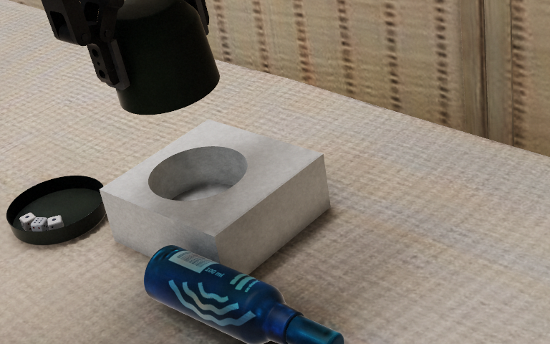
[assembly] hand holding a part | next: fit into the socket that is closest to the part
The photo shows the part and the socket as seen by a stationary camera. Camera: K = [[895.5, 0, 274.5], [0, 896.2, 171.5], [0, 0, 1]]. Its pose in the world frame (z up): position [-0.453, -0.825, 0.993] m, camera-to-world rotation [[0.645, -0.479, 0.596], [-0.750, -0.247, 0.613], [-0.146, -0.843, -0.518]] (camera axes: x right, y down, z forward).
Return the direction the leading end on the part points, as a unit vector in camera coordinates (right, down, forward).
[0.21, 0.82, 0.54]
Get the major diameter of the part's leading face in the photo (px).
104 px
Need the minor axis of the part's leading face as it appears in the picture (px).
45 px
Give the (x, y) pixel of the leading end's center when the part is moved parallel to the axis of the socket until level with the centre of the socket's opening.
(188, 168)
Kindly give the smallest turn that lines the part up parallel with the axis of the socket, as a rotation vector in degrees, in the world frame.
[2, 4, 0]
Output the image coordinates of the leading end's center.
(169, 87)
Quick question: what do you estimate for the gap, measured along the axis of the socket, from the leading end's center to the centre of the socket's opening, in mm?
70.2 mm
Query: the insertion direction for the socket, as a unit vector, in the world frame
[0.00, 0.00, -1.00]
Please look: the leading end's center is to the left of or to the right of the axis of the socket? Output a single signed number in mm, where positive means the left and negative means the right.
6.5
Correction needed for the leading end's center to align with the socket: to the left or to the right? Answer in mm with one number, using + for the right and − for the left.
6.5
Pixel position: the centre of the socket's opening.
(197, 172)
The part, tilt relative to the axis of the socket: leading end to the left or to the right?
Right
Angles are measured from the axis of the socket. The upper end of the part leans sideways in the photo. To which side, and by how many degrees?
Left, 4.1°
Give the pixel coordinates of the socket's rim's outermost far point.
(192, 148)
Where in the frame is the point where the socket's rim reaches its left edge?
(148, 183)
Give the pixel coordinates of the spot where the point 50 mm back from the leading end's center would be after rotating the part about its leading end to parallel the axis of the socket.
(154, 24)
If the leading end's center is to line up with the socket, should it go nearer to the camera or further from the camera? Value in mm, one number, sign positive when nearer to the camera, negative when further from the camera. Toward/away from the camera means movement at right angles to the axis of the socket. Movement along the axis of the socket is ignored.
9.1
